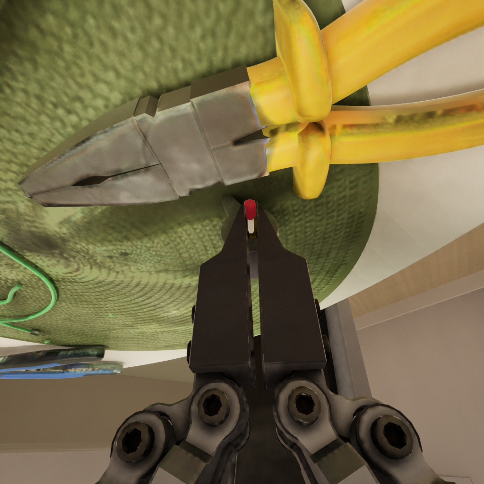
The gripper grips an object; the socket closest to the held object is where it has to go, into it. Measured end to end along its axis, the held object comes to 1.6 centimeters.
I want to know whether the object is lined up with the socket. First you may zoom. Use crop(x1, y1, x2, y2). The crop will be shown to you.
crop(190, 180, 290, 280)
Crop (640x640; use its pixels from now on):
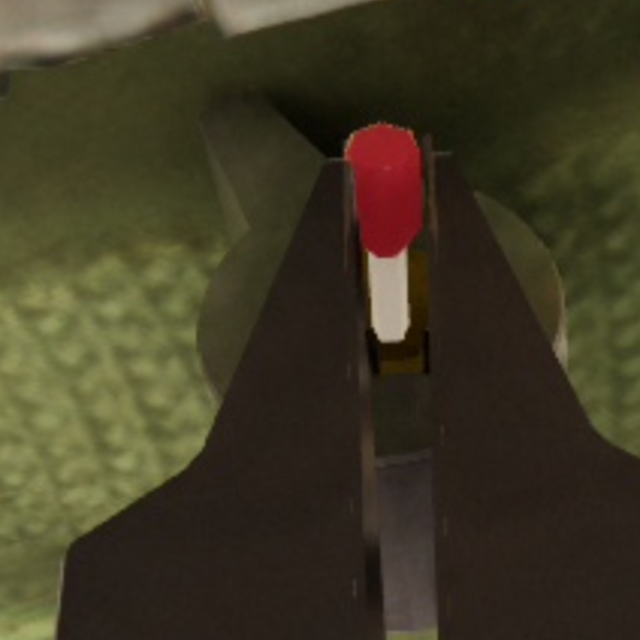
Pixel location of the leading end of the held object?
[390, 333]
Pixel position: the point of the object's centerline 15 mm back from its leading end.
[380, 152]
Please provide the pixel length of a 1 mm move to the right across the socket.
15.3
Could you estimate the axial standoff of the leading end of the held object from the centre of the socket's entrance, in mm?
1 mm
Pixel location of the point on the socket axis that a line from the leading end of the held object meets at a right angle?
[374, 293]
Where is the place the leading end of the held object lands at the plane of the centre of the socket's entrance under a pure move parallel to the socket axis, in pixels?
[392, 347]
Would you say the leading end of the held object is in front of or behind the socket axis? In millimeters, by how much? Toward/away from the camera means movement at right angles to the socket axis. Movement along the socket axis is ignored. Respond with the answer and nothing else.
In front, 3 mm
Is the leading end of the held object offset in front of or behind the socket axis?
In front
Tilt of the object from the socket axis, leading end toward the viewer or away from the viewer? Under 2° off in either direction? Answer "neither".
Toward
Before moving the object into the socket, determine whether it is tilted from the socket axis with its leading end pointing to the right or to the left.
Left
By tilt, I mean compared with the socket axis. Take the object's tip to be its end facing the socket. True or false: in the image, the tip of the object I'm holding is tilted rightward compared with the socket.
False
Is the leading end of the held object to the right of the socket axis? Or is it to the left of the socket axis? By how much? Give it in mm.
Right, 1 mm
